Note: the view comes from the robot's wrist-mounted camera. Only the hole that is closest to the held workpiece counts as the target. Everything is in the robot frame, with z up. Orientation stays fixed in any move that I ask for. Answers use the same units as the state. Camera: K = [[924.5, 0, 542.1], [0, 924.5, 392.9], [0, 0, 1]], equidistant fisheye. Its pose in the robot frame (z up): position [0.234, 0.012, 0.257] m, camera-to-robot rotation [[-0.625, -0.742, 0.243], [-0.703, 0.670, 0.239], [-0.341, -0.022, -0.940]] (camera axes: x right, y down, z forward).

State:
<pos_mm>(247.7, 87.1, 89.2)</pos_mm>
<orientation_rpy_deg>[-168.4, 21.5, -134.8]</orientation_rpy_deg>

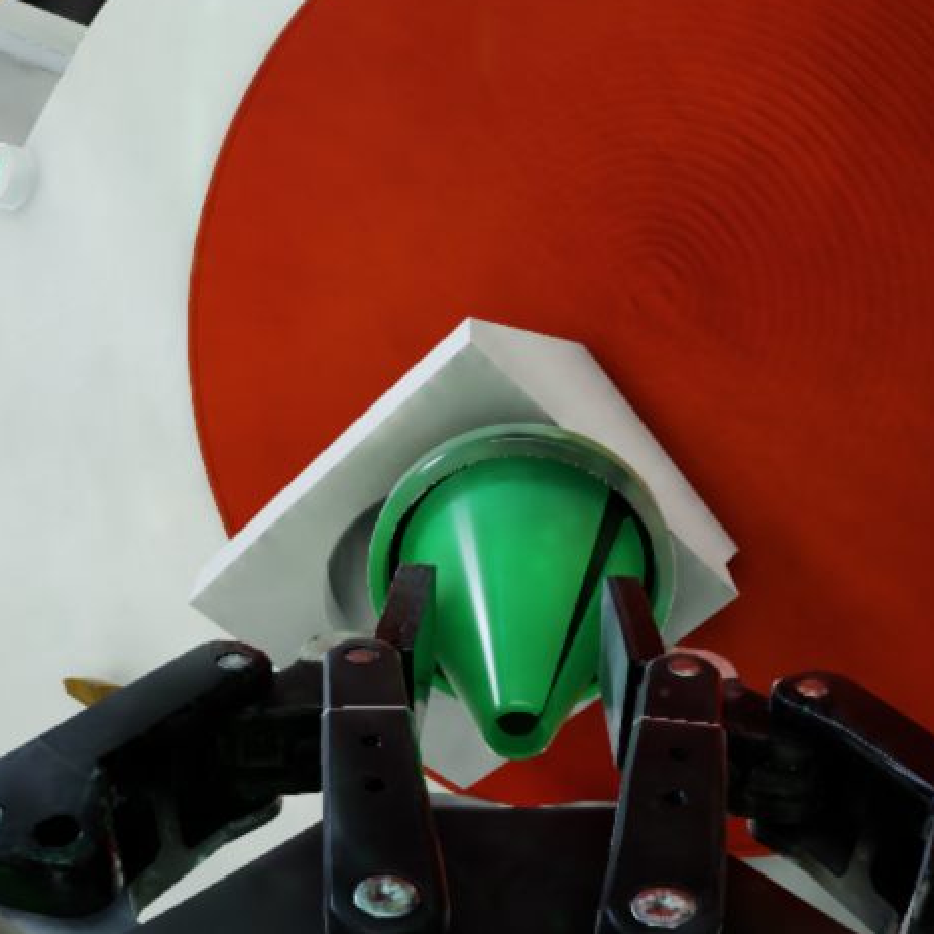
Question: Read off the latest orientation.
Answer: [-168.4, 21.5, -134.8]
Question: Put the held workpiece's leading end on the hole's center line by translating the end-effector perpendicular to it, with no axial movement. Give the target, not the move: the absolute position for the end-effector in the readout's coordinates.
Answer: (246.6, 107.9, 88.4)
